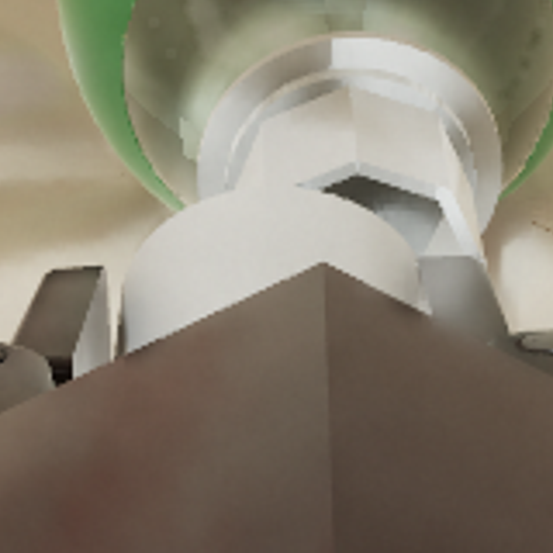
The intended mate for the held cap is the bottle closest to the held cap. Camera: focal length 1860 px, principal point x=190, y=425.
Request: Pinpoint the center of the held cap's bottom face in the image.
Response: x=275, y=313
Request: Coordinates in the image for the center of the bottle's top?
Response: x=357, y=273
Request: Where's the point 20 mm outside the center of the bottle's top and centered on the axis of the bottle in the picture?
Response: x=366, y=394
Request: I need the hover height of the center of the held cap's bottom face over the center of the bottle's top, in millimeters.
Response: 3.7 mm
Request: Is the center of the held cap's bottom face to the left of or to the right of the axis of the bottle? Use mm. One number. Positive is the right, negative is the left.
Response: -8.1
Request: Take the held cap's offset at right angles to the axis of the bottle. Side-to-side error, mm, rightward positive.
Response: -8.1 mm
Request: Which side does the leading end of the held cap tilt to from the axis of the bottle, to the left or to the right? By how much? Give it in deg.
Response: right, 1 deg
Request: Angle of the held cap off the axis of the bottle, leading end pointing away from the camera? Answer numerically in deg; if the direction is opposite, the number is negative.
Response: -6
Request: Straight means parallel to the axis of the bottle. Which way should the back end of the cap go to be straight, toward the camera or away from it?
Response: Toward the camera, by 6°.
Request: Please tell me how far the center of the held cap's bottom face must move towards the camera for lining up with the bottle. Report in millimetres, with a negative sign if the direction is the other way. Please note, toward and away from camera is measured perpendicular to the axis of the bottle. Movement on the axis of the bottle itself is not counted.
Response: 1.7
